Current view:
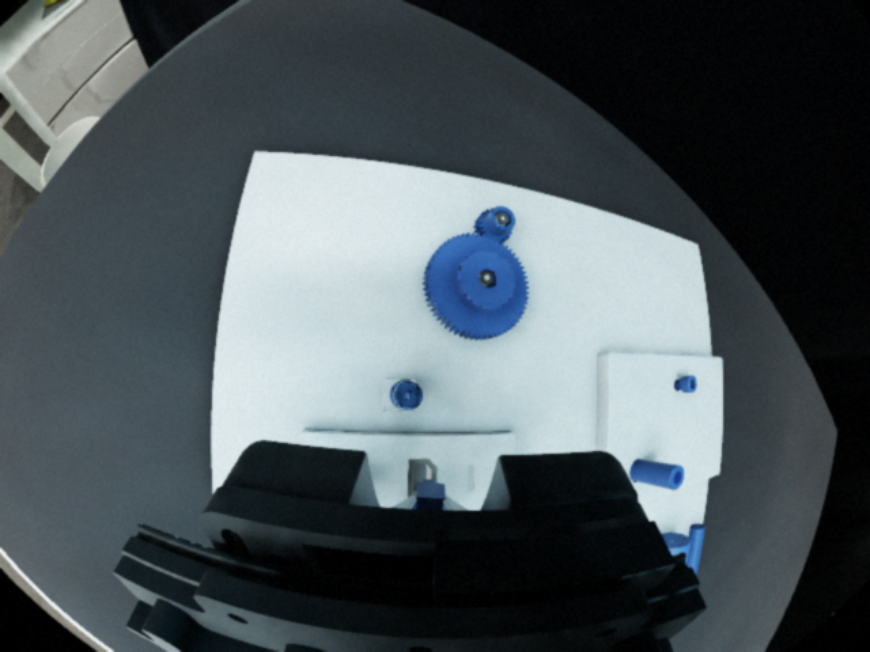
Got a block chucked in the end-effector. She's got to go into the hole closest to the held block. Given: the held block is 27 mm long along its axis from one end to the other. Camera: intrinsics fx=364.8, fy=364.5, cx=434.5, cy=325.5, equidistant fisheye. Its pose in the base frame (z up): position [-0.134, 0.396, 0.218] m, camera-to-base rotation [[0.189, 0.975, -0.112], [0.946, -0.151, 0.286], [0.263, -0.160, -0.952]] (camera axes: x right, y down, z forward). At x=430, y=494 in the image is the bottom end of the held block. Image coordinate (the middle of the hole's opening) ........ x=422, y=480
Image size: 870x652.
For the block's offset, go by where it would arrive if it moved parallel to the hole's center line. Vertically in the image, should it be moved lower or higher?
Higher
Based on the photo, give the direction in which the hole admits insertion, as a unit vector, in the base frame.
[0.00, 0.00, -1.00]
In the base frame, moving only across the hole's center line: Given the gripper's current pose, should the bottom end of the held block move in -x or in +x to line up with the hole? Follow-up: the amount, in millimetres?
3.6 mm -x
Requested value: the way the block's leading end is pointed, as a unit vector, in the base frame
[-0.07, 0.28, -0.96]
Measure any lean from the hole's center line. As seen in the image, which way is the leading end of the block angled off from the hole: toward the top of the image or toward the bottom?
top
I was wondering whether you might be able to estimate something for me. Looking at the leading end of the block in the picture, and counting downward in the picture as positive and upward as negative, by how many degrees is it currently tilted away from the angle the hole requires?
-7°
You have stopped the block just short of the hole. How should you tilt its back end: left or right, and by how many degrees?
Right, 15°
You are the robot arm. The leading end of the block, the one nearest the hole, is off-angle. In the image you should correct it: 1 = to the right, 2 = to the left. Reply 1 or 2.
2
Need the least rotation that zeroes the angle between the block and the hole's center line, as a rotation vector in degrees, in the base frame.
[-16, -4, 0]
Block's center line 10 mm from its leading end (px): x=430, y=503
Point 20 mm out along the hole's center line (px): x=432, y=490
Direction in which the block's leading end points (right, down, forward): [0.00, 0.05, 1.00]
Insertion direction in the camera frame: [-0.26, 0.16, 0.95]
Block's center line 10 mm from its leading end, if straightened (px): x=435, y=500
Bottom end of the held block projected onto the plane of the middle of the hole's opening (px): x=423, y=486
